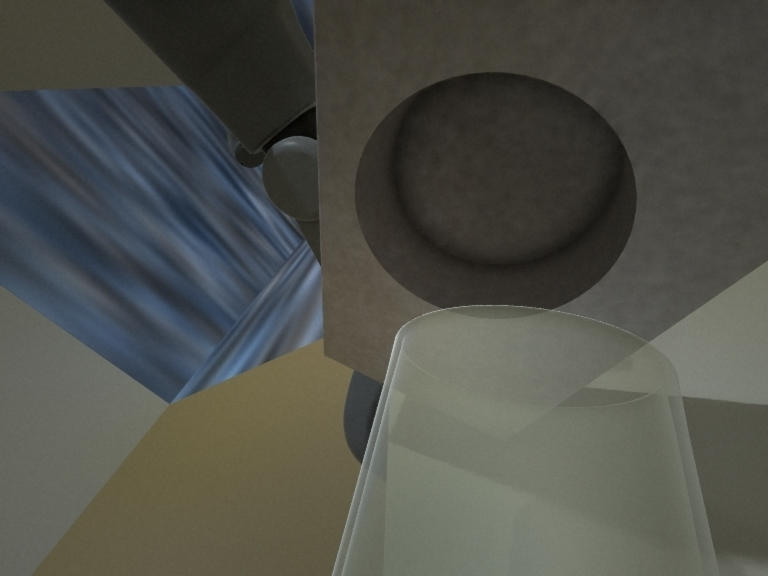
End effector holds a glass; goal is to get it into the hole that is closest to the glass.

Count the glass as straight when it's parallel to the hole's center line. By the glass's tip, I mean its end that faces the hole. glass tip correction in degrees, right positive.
7

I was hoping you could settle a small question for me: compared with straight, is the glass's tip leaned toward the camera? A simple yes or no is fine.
Yes

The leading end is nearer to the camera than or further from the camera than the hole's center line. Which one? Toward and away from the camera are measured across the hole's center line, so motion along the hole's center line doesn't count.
Further

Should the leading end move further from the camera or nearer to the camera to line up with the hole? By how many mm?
27.5 mm nearer

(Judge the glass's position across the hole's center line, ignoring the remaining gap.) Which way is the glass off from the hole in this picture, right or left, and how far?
Right, 18.6 mm

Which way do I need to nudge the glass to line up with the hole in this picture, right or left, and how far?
Left, 18.6 mm

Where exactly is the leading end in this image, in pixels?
(512, 367)

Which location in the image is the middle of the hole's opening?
(470, 227)

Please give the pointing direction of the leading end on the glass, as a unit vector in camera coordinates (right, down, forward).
[0.26, -0.82, 0.51]

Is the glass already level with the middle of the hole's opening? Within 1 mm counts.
No

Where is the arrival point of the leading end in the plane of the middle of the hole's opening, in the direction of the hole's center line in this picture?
(520, 317)

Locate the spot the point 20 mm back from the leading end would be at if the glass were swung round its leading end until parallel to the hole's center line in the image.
(500, 442)
